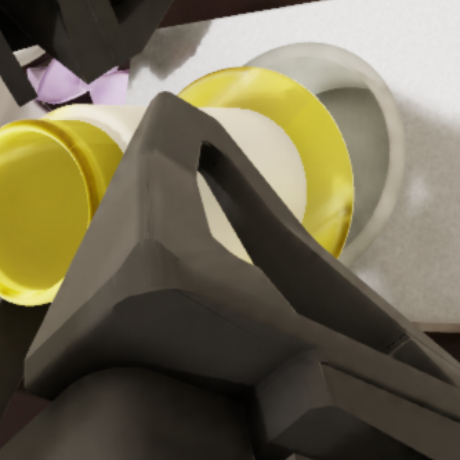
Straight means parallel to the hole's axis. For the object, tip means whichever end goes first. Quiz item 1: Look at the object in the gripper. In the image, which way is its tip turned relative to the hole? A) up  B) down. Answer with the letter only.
A

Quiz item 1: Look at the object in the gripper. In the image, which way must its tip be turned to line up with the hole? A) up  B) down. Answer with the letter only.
B

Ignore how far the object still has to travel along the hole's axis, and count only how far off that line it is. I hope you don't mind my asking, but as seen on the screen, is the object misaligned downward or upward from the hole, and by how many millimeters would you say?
Downward, 10.6 mm

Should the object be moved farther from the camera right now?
Yes

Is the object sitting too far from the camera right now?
No

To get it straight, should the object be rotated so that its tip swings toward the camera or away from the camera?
Toward the camera

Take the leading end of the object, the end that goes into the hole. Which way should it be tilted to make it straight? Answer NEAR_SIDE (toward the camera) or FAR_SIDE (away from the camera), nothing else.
NEAR_SIDE
